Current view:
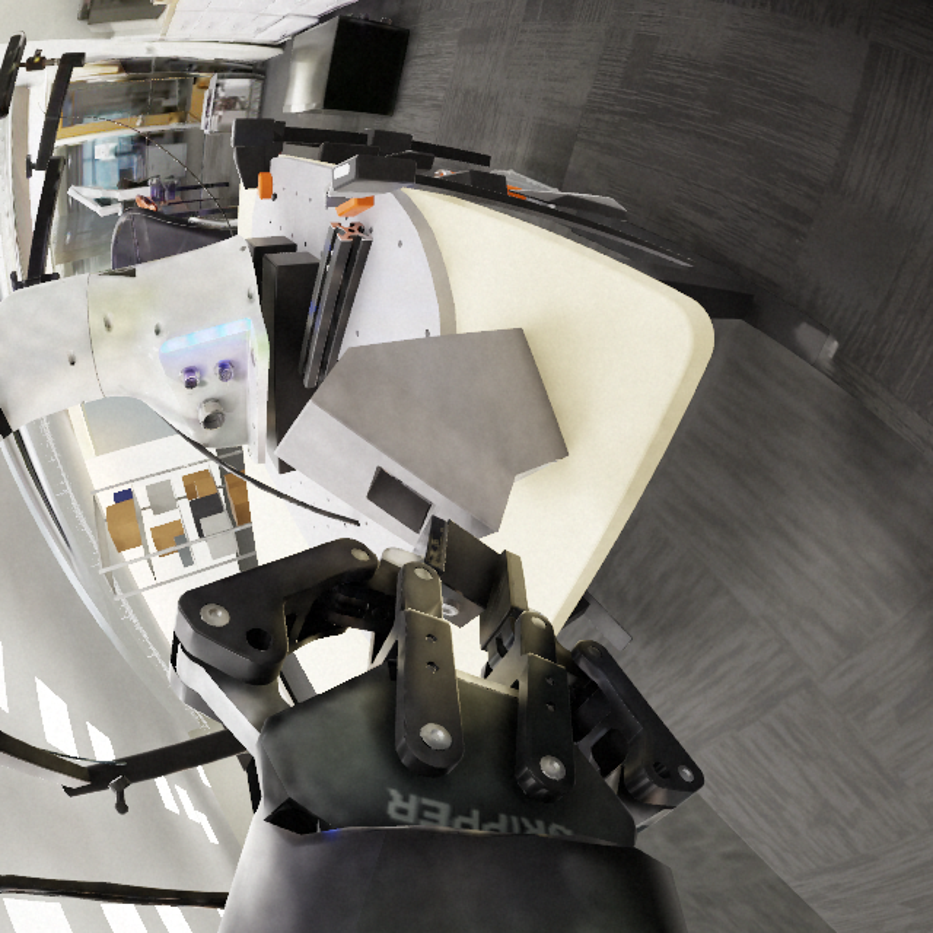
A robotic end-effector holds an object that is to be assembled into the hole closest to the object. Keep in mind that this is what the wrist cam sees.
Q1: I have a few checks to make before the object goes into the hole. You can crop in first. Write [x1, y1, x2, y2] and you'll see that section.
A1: [350, 360, 670, 680]
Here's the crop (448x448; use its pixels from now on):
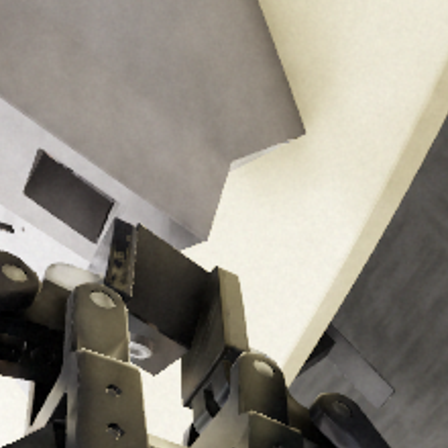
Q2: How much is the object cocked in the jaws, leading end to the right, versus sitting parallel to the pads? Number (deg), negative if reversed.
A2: 0.7
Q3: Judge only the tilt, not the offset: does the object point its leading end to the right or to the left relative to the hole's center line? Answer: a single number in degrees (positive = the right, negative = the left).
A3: -1.2
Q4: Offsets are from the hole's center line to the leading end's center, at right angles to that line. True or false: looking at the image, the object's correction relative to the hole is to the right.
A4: False
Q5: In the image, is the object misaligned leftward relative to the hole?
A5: No
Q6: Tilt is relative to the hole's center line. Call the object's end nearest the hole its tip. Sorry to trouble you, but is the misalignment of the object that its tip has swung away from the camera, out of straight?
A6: Yes
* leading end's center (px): (158, 266)
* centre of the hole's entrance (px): (69, 200)
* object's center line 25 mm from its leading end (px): (134, 343)
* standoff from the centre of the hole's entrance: 11.1 mm
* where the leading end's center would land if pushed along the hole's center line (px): (169, 234)
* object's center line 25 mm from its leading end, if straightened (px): (130, 346)
